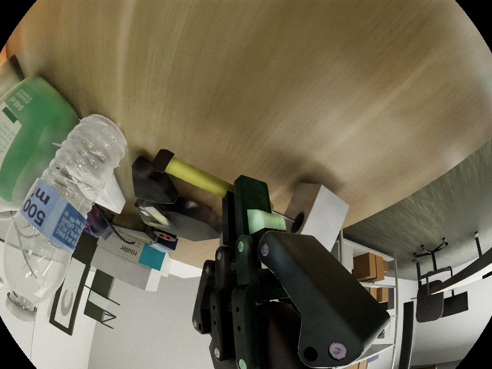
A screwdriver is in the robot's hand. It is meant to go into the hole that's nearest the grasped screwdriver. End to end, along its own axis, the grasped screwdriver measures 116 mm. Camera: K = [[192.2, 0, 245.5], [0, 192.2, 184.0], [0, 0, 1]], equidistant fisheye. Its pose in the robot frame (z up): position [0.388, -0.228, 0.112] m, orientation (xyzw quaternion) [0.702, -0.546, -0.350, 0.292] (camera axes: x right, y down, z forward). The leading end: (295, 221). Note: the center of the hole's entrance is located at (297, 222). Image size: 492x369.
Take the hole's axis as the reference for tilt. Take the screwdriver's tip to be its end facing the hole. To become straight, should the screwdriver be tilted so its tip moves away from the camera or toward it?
It should be tilted so its tip moves toward the camera.
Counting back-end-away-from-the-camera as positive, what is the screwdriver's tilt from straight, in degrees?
-3 degrees
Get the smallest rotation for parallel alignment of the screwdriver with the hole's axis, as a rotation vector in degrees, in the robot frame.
[-3, 1, 1]
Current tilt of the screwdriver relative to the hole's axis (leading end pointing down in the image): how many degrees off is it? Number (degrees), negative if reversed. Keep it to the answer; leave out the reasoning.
-2
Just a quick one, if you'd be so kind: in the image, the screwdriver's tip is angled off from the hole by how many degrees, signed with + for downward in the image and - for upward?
-2°
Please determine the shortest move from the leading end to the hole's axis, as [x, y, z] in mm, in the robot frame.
[1.8, -0.8, 1.6]
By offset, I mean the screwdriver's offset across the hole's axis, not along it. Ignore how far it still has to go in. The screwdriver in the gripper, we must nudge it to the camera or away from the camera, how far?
To the camera, 2.6 mm.
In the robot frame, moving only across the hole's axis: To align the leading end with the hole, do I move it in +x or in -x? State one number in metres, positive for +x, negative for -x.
0.0018
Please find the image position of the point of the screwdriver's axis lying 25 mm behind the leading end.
(273, 211)
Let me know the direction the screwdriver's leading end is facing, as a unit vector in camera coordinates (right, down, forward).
[0.82, 0.41, 0.41]
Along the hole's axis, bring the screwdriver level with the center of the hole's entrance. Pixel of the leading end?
(296, 221)
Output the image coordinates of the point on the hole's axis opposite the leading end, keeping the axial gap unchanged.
(297, 222)
